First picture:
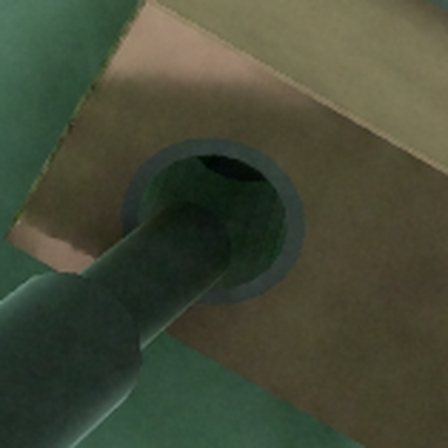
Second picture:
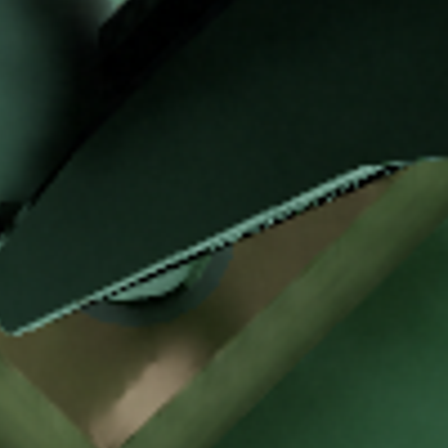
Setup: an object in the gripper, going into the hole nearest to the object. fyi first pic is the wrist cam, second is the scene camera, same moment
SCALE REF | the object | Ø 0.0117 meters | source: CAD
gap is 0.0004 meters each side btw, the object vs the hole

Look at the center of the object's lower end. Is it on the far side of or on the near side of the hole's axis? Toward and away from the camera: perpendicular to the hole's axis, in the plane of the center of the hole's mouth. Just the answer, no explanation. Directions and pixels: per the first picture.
Far side
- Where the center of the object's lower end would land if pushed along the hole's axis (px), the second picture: [146, 252]

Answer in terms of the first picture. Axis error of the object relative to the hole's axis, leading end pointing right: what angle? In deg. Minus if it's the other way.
15
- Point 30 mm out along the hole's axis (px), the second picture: [152, 83]
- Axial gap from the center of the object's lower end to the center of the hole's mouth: 1.2 mm
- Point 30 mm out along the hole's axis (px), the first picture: [152, 390]
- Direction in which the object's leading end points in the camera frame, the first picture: [0.52, -0.38, 0.77]
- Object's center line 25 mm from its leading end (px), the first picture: [61, 351]
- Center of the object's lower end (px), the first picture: [192, 242]
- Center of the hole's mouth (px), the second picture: [134, 230]
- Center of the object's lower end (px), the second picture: [147, 247]
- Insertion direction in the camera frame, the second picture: [-0.03, 0.26, 0.97]
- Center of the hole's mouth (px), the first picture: [211, 222]
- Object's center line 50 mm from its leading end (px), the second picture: [77, 162]
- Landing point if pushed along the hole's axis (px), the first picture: [194, 236]

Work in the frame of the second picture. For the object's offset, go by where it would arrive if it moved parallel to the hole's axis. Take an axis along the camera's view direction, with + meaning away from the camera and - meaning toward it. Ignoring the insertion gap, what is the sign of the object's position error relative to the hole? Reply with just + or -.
-

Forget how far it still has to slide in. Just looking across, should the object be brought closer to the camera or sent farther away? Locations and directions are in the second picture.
farther away

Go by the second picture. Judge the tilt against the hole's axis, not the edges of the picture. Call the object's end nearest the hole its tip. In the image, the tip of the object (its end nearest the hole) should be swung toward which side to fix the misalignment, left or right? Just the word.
left

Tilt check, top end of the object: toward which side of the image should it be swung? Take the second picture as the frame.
Right

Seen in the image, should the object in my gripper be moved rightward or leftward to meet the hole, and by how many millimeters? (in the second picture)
Leftward, 1.1 mm
